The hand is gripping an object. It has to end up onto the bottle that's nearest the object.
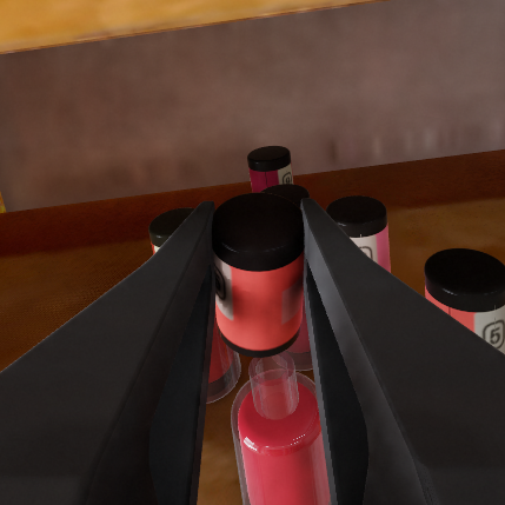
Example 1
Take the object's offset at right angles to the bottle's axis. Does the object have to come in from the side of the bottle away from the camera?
No
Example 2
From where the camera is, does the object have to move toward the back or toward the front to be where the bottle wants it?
back
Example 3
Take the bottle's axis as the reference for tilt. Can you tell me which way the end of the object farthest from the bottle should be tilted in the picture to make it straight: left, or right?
Left
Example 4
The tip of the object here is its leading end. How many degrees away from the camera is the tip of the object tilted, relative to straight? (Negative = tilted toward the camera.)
10.1°
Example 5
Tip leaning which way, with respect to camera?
Away from the camera.
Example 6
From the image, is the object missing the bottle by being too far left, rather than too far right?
Yes
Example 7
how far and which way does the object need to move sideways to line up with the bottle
1 mm right
